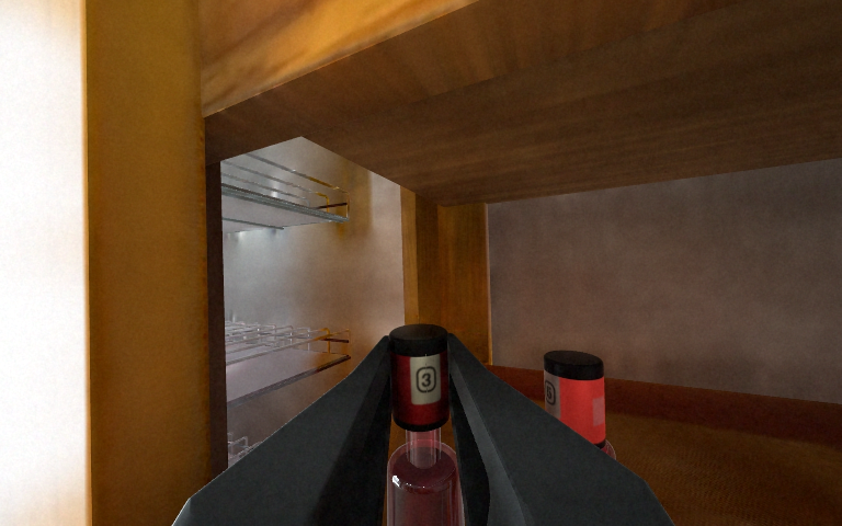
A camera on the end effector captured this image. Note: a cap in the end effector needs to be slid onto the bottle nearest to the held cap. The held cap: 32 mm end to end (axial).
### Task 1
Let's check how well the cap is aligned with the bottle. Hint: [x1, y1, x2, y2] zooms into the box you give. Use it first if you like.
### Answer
[330, 280, 510, 460]
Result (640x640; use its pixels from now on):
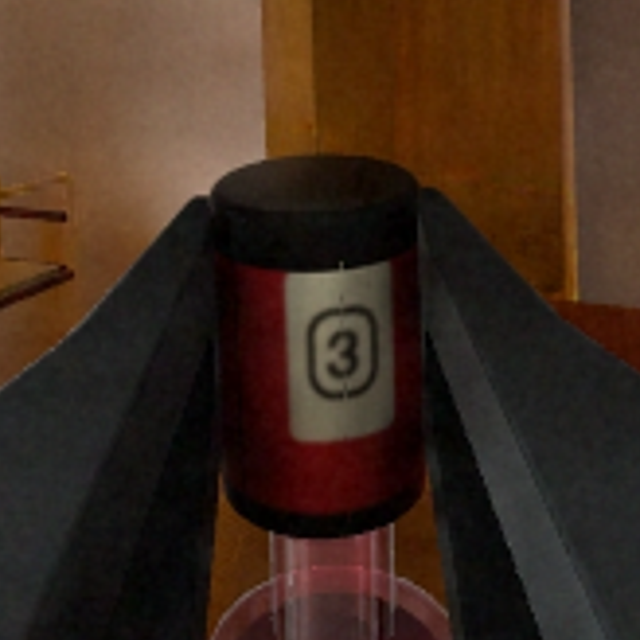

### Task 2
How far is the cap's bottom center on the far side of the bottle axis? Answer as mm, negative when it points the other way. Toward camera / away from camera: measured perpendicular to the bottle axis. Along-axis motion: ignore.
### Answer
0.2

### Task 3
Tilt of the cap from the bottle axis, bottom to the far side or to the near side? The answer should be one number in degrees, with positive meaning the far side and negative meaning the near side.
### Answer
5.0

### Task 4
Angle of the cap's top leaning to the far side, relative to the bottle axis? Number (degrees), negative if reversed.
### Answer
-5.0
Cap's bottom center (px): (324, 473)
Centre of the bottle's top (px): (331, 511)
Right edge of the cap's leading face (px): (426, 469)
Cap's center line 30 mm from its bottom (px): (315, 197)
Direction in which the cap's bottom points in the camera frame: [0.03, 1.00, 0.07]
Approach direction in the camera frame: [0.03, 1.00, -0.02]
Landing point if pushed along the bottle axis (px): (325, 511)
